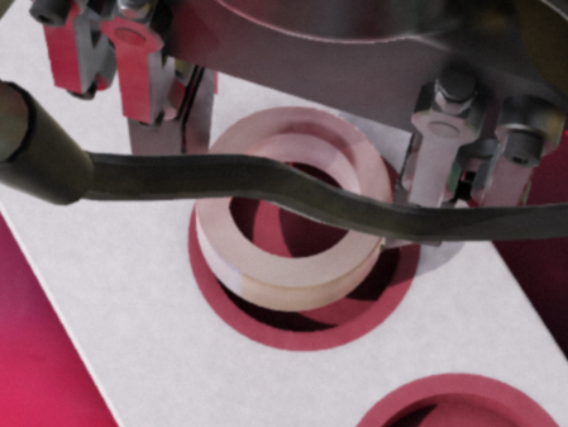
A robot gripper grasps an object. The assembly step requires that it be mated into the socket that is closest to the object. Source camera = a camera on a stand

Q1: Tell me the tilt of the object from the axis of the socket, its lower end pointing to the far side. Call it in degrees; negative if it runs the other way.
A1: -1
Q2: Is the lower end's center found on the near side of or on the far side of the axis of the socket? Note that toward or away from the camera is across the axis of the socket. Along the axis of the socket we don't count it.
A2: Far side
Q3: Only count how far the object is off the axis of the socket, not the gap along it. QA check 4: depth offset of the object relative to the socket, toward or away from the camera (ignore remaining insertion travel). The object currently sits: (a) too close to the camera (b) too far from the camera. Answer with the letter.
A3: b
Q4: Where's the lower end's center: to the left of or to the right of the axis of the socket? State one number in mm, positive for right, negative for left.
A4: -2.7
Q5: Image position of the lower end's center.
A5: [290, 221]
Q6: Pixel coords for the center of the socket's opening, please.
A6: [304, 237]
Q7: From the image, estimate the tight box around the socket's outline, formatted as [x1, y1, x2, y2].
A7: [207, 146, 401, 331]
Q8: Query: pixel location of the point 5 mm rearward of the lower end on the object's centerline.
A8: [291, 213]
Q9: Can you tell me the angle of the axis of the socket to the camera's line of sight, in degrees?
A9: 17 degrees
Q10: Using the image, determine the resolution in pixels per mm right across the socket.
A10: 4.4
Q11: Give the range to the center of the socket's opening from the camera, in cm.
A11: 39.8 cm
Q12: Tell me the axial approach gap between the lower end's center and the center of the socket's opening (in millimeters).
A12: 5.8 mm
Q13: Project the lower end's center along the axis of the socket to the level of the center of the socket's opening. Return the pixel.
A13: [291, 229]
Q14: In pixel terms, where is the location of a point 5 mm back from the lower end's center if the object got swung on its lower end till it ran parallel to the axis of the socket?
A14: [290, 214]
